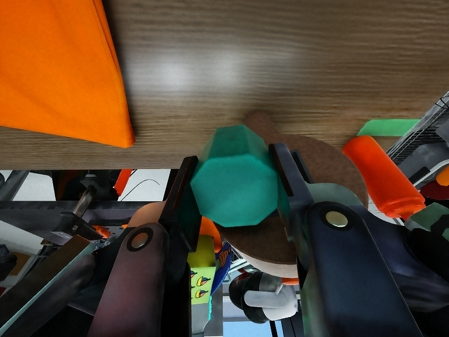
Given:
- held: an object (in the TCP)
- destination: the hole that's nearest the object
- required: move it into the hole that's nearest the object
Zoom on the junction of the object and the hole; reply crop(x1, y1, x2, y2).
crop(120, 57, 400, 337)
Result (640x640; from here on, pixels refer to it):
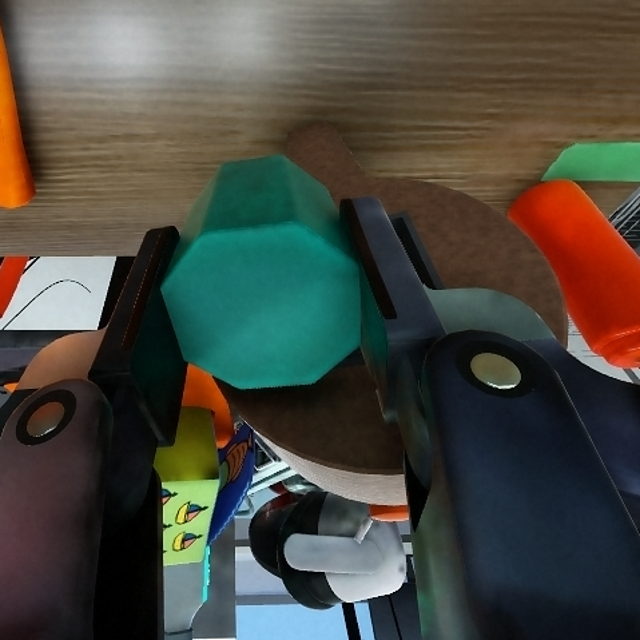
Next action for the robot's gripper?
Tilt the object's tail end 10° left and 18° to the near side, pivoting on its leading end. Shift the object 24.0 mm right and 13.9 mm to the far side. Then guide it straight in.
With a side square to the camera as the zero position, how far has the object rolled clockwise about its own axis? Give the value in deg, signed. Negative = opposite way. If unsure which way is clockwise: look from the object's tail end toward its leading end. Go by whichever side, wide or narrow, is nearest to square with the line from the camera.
3
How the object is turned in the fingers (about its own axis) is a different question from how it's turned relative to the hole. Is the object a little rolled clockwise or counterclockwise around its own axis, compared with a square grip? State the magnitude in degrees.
0°
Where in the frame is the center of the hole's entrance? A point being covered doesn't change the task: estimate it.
(353, 284)
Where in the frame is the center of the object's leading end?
(272, 323)
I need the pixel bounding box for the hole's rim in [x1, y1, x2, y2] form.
[278, 216, 460, 366]
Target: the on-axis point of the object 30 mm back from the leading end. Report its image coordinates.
(256, 216)
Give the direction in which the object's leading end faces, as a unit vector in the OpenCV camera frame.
[0.16, 0.86, 0.48]
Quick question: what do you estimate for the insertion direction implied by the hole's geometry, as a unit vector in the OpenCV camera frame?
[0.31, 0.63, 0.71]
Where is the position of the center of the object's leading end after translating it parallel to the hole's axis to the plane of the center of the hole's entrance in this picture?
(283, 345)
